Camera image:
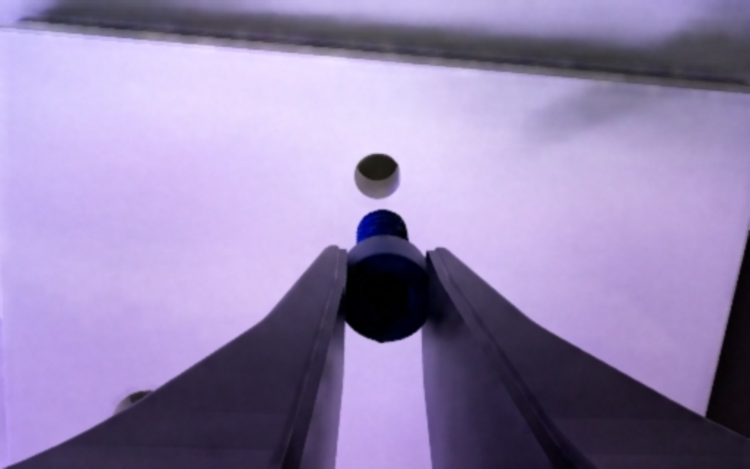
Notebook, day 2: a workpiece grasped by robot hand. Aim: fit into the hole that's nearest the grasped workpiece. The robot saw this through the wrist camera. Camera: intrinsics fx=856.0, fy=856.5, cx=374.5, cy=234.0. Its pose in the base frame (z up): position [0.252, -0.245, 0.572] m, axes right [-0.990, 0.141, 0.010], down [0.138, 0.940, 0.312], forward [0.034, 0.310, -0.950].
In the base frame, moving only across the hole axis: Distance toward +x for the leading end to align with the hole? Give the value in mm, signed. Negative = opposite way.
0.0

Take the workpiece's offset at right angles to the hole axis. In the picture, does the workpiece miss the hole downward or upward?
It misses downward in the picture.

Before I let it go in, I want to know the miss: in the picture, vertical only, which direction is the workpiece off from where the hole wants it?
Down

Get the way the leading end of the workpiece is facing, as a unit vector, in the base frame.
[-0.01, 0.00, -1.00]

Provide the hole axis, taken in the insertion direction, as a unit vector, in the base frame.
[0.00, 0.00, -1.00]

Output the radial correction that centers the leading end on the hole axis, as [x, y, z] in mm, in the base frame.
[0.0, -1.6, 0.0]

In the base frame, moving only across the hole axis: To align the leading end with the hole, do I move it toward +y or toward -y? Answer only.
-y

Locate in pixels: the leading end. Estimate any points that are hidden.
(382, 232)

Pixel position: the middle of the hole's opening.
(378, 176)

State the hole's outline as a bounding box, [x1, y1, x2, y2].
[354, 154, 400, 198]

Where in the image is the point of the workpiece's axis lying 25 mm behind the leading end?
(383, 290)

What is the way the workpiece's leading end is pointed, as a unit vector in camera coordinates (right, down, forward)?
[0.00, -0.32, 0.95]

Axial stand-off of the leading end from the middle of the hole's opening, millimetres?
Unclear when looking along the axis: about 25 to 43 mm. A side view would settle it.

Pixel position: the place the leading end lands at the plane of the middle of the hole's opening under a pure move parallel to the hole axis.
(379, 184)
